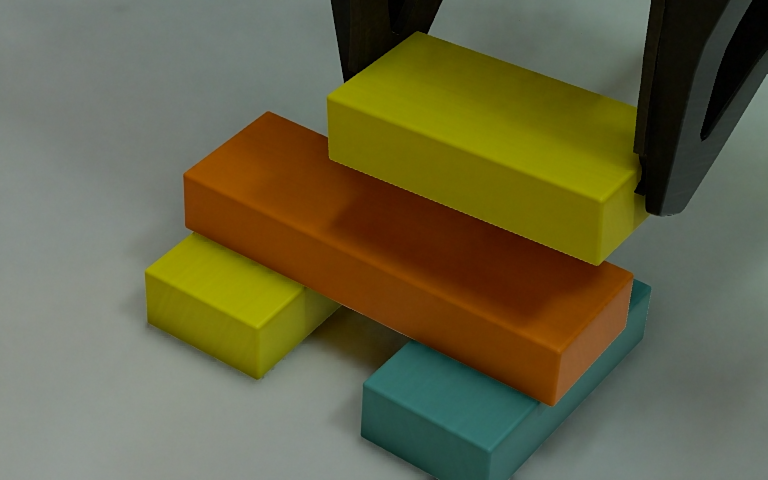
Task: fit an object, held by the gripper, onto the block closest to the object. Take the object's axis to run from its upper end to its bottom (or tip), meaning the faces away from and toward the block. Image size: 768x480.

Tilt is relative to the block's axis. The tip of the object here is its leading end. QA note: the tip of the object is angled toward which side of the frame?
Right
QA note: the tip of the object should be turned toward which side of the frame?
Left
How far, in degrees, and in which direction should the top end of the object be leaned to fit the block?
3° to the right
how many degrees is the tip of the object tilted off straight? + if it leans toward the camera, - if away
+2°
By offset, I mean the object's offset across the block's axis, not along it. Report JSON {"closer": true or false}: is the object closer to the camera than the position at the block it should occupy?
{"closer": true}
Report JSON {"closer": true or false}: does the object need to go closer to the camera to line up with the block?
{"closer": false}
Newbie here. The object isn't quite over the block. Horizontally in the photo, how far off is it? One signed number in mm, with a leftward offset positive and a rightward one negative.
-18 mm
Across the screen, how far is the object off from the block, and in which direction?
18 mm to the right
